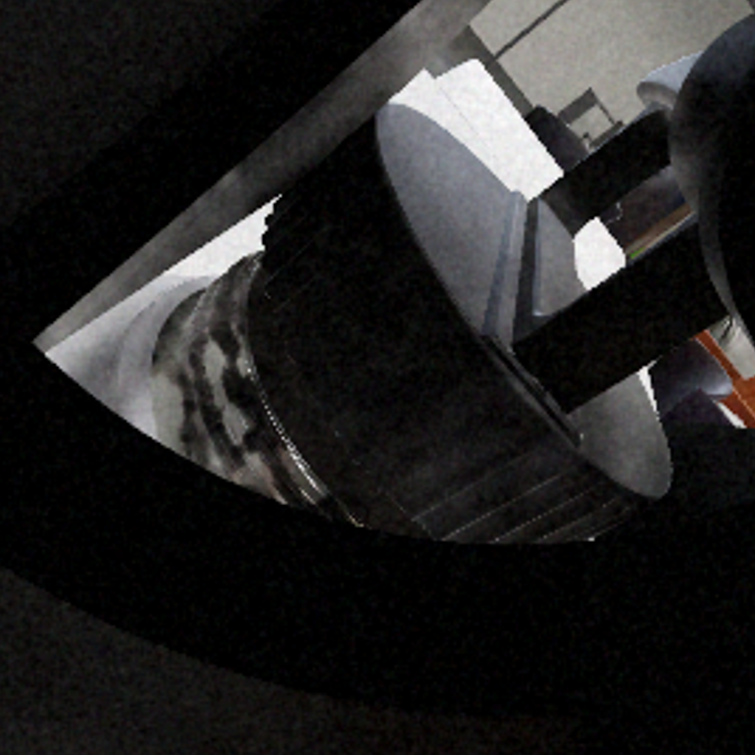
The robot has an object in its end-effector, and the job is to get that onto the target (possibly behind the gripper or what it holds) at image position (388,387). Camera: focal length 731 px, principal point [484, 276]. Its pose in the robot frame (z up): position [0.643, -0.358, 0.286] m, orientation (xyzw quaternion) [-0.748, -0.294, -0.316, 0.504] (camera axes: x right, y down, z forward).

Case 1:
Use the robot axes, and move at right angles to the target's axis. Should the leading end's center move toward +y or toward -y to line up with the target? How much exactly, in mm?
-y, 2.4 mm
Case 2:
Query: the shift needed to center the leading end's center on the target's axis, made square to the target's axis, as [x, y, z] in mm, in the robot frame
[-1.0, -2.4, 0.0]
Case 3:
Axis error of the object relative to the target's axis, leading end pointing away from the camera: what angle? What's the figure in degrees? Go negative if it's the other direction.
-1
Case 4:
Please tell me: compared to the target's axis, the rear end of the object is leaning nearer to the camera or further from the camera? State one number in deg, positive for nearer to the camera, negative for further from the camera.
-1
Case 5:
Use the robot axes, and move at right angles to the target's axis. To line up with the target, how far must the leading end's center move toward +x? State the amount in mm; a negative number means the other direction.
-1.0
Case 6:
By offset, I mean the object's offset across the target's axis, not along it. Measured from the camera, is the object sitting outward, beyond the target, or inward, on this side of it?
Outward
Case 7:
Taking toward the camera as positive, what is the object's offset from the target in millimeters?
-2.6 mm
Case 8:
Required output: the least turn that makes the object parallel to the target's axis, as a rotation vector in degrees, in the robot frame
[1, 0, 0]
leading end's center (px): [428, 362]
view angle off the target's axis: 62°
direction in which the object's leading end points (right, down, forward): [-0.77, 0.57, 0.28]
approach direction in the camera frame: [-0.77, 0.57, 0.29]
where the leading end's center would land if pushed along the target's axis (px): [396, 385]
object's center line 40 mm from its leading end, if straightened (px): [639, 212]
